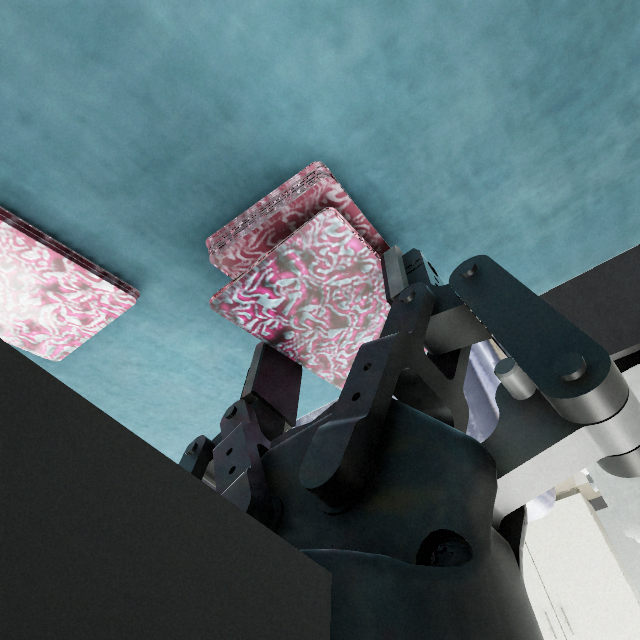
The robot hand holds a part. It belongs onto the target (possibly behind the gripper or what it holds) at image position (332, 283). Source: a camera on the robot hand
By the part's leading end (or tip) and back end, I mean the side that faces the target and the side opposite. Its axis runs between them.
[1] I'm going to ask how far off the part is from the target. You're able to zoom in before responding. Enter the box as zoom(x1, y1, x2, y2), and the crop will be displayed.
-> zoom(150, 50, 490, 390)
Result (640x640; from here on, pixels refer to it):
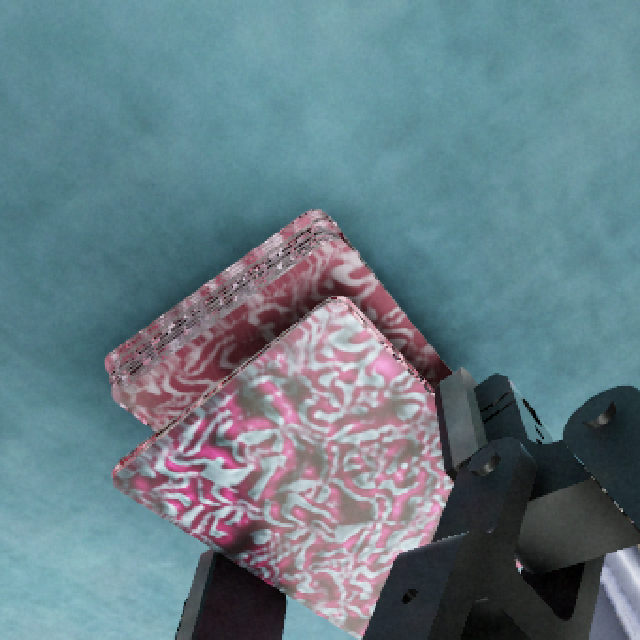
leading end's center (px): (359, 503)
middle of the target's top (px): (343, 438)
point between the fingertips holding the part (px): (354, 501)
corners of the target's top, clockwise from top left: (107, 398), (339, 230), (535, 472), (345, 576)
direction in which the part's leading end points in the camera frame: [-0.15, -0.71, 0.69]
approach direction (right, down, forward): [-0.16, -0.74, 0.65]
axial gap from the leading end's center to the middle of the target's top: 0.021 m
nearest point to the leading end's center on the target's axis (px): (360, 505)
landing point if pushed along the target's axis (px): (341, 437)
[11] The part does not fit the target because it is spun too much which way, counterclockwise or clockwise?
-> counterclockwise
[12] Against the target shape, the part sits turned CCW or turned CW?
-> CCW
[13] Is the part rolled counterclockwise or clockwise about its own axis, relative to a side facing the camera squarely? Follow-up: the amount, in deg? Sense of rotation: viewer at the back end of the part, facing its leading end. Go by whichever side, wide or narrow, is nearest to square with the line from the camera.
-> 27 degrees counterclockwise
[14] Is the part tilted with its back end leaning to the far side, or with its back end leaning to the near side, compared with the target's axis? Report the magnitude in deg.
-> 3 degrees to the near side
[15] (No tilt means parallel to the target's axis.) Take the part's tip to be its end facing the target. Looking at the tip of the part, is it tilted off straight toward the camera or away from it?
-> Away
